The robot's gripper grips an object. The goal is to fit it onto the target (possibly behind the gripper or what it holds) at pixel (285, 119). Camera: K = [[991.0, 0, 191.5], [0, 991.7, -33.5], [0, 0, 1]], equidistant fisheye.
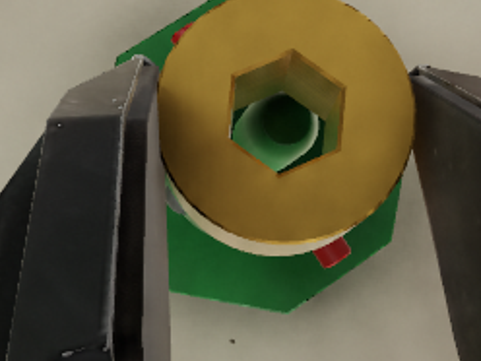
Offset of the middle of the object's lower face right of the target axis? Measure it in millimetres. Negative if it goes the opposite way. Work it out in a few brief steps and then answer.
Leading end at (276, 143), target at (285, 119)
Gap along the axis ≈ 2.4 mm
Pushed straight on, it lands at (273, 145)
Its miss has a component of 13.0 px left
Scale that way ≈ 8.43 px/mm
Offset = 13.0 / 8.43 = 1.5 mm
=> -1.5
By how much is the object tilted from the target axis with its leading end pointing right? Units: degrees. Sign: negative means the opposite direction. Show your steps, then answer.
Leading end at (276, 143)
10 mm back along its center line: (281, 126)
If it were straight, that would be at (291, 130)
The difference has a component of 9.3 px left
At about 9.43 px/mm, that's 9.3 / 9.43 = 1.0 mm
Its tail end leans asin(1.0 / 10) = 6° that way, so its leading end points right
=> 6
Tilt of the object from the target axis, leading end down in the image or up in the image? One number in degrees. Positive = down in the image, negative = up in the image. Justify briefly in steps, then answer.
Leading end at (276, 143)
10 mm back along its center line: (281, 126)
If it were straight, that would be at (291, 130)
The difference has a component of 4.0 px up in the image
At about 9.43 px/mm, that's 4.0 / 9.43 = 0.4 mm
Its tail end leans asin(0.4 / 10) = 2° that way, so its leading end points down in the image
=> 2
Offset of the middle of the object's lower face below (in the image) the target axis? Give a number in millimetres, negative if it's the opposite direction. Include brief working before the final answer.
Leading end at (276, 143), target at (285, 119)
Gap along the axis ≈ 2.4 mm
Pushed straight on, it lands at (273, 145)
Its miss has a component of 25.9 px down in the image
Scale that way ≈ 8.43 px/mm
Offset = 25.9 / 8.43 = 3.1 mm
=> 3.1
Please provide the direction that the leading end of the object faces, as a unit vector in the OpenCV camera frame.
[0.03, 0.35, 0.94]
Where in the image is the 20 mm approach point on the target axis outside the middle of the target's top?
(318, 87)
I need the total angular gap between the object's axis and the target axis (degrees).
6 deg
